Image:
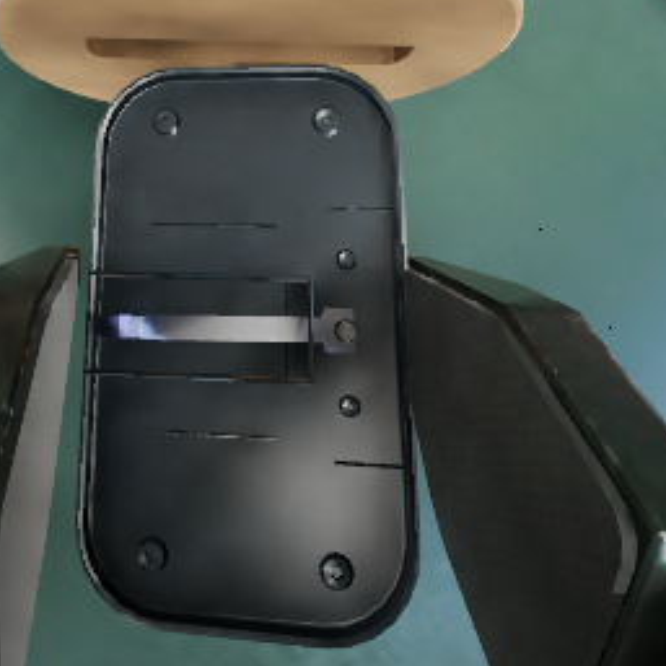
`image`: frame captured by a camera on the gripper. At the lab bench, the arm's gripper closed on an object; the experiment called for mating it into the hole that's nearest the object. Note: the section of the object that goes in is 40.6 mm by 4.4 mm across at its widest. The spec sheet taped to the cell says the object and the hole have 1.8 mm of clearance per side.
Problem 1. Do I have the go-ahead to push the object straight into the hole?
No. Turn the object 10 deg clockwise, as seen from its back end. Move the object 1.6 mm nearer to the camera. Then slide it straight in.
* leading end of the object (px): (244, 70)
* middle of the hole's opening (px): (246, 51)
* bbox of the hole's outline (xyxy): [85, 37, 416, 64]
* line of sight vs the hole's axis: 70 deg
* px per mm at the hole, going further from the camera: 2.4
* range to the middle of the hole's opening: 11.2 cm
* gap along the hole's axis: 2.1 mm
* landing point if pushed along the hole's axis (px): (244, 55)
